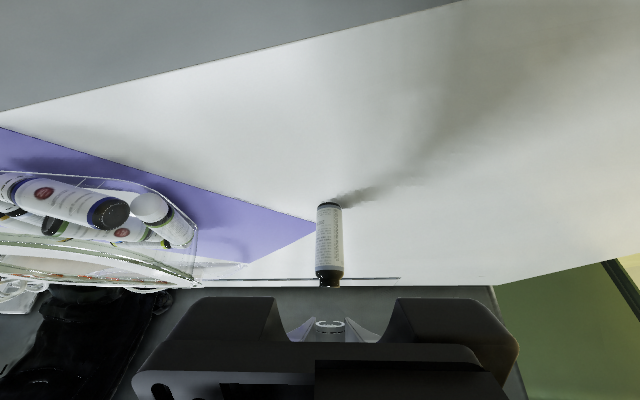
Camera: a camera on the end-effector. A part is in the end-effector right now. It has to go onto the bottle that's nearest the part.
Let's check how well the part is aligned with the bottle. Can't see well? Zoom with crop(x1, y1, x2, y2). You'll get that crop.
crop(280, 270, 380, 370)
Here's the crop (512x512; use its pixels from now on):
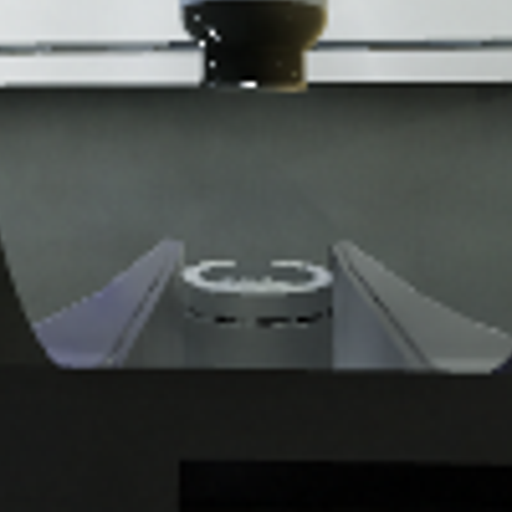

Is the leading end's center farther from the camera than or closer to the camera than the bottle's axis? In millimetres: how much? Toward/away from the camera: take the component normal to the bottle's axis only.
Can't tell exactly from this view: probably between 26.0 mm closer and 2.0 mm farther. A closer look or another angle would help.

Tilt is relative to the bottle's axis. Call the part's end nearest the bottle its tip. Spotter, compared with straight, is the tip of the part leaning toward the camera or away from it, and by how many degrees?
Toward the camera, 9°
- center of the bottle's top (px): (253, 86)
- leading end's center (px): (257, 274)
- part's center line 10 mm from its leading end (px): (258, 360)
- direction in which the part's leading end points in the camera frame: [0.01, -0.93, 0.36]
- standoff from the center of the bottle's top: 24.4 mm
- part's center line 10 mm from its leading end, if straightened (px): (257, 362)
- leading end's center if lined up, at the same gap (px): (254, 274)
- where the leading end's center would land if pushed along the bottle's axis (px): (256, 84)
